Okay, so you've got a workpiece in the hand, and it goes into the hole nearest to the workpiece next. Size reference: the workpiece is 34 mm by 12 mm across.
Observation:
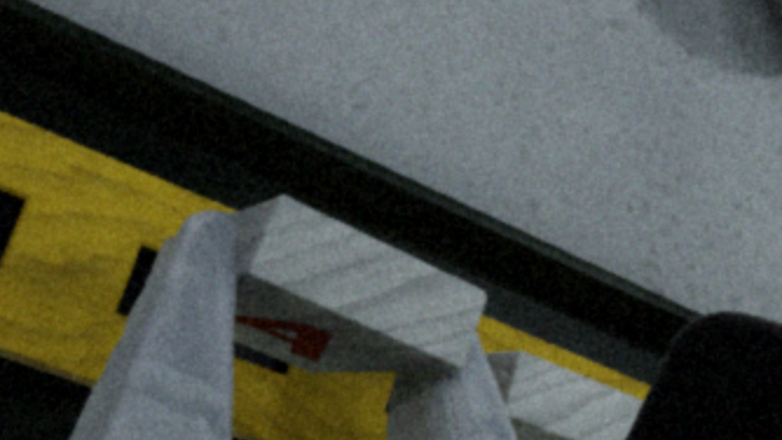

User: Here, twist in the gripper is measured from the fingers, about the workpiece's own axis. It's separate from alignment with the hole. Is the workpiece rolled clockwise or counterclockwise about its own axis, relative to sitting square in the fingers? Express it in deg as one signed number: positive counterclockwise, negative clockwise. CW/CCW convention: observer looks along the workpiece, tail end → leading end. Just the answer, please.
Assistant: 0
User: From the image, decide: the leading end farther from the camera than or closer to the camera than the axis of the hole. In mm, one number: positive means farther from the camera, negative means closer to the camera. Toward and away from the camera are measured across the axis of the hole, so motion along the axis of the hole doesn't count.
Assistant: -2.9
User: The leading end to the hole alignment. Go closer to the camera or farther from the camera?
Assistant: farther
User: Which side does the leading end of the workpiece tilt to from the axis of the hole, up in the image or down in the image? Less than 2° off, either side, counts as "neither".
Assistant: neither
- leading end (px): x=240, y=306
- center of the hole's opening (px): x=216, y=311
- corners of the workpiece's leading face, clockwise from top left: x=164, y=235, x=335, y=312, x=312, y=374, x=137, y=300
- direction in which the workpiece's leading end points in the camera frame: [-0.46, 0.11, 0.88]
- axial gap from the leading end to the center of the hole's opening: 22.9 mm
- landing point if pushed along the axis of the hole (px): x=202, y=314
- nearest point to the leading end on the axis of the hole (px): x=255, y=303
